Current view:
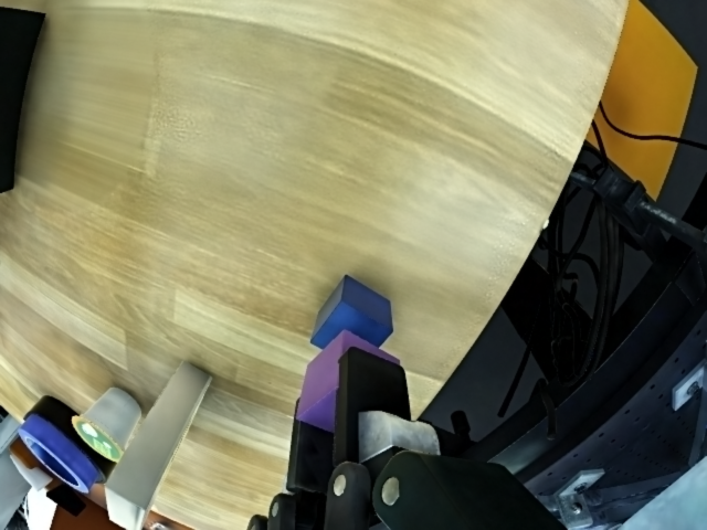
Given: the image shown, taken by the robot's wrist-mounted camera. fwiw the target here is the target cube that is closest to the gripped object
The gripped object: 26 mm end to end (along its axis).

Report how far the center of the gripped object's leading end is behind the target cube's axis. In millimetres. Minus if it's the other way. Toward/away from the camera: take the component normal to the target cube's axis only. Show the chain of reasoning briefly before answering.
Leading end at [352, 362], target cube at [350, 337]
Gap along the axis ≈ 15.0 mm
Pushed straight on, it lands at [354, 339]
Its miss has a component of 1.3 px away from the viewer
Scale that way ≈ 1.93 px/mm
Offset = 1.3 / 1.93 = 0.7 mm
Answer: 0.7
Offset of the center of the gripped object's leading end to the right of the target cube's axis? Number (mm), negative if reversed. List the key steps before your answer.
Leading end at [352, 362], target cube at [350, 337]
Gap along the axis ≈ 15.0 mm
Pushed straight on, it lands at [354, 339]
Its miss has a component of 3.9 px to the right
Scale that way ≈ 2.42 px/mm
Offset = 3.9 / 2.42 = 1.6 mm
Answer: 1.6
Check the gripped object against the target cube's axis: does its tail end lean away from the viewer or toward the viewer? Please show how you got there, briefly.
If it were straight, the gripped object would be seen about 40° from end-on
It's seen about 49° from end-on
Its tail end leans 49 - 40 = 9° away from the viewer, so its leading end points toward the viewer
Answer: away
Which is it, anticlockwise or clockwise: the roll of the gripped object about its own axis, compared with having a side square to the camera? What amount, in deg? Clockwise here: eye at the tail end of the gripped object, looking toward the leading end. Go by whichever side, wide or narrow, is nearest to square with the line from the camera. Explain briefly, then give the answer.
Across its leading end, its midline runs from [324, 347] to [379, 376]
Square to the camera, that would run from [319, 359] to [386, 365]
So it's rolled about 33° clockwise
Answer: clockwise, 33 deg
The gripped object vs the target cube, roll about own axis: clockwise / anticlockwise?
clockwise
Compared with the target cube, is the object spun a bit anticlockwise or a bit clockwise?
clockwise
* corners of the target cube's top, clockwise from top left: [341, 300], [394, 331], [359, 370], [308, 343]
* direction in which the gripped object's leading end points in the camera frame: [0.06, -0.52, 0.85]
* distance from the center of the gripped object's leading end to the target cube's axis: 1.7 mm
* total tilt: 8 deg
